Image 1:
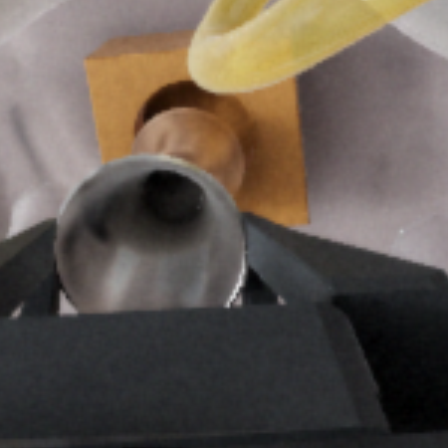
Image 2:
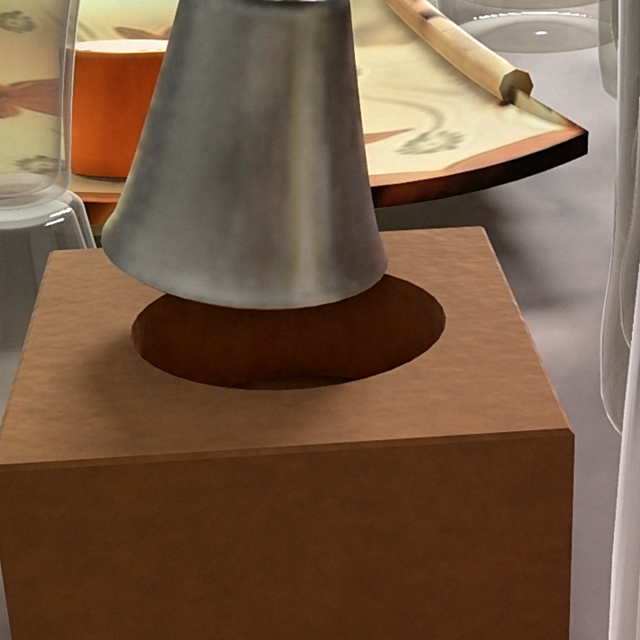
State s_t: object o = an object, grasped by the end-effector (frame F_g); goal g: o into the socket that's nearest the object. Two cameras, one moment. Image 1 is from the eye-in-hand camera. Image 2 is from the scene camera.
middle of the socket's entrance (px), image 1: [194, 139]
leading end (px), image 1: [186, 164]
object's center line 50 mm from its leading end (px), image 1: [170, 204]
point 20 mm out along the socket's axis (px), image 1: [186, 159]
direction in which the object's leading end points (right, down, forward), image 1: [0.04, -0.14, 0.99]
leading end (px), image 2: [245, 249]
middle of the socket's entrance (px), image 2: [288, 321]
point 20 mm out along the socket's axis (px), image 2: [280, 183]
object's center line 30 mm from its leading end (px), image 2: [263, 34]
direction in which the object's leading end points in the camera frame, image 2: [-0.11, 0.88, 0.46]
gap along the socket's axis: 0.0102 m
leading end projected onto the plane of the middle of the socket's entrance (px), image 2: [250, 318]
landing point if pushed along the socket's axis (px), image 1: [190, 154]
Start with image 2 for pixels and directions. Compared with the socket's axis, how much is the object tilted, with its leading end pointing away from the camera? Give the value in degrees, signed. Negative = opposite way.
3
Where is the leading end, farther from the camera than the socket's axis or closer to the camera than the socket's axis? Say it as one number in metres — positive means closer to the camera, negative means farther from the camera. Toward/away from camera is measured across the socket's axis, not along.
-0.0019
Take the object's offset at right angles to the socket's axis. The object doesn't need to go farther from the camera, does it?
No, it doesn't.
